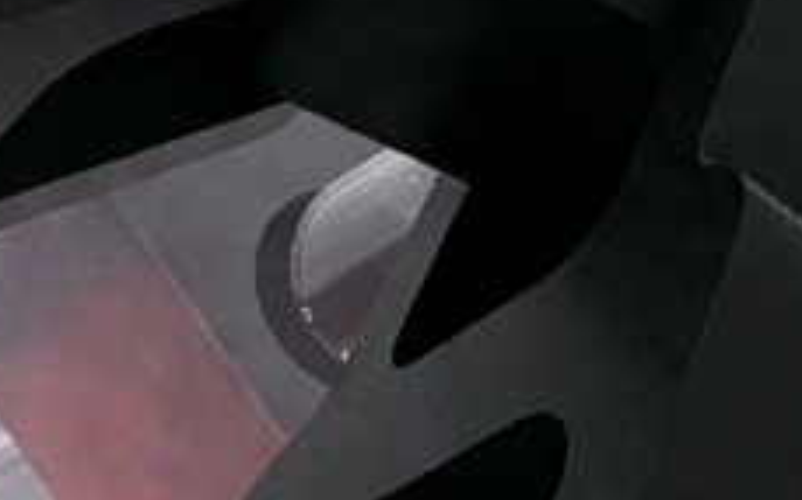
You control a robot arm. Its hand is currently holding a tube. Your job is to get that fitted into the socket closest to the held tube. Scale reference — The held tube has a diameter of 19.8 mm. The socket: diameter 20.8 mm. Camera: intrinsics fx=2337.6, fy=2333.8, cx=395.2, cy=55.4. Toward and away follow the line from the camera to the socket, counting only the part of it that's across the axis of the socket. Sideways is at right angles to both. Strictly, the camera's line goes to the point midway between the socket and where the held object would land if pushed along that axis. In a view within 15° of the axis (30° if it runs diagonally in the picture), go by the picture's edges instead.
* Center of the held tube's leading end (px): [389, 272]

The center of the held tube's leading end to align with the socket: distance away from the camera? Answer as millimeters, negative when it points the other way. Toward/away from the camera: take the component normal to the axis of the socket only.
-1
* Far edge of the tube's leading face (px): [465, 217]
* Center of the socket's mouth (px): [353, 290]

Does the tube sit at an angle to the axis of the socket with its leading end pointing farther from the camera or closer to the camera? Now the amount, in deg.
12° farther

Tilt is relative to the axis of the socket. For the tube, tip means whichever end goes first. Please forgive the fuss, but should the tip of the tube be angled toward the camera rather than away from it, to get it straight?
Yes
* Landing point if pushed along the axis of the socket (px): [368, 288]
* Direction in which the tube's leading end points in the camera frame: [-0.39, 0.28, 0.88]
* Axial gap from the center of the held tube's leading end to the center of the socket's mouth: 4 mm

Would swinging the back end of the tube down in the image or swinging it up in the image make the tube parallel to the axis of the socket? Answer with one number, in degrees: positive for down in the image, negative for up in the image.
-4

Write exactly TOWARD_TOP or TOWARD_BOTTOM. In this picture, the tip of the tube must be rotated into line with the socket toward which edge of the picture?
TOWARD_BOTTOM
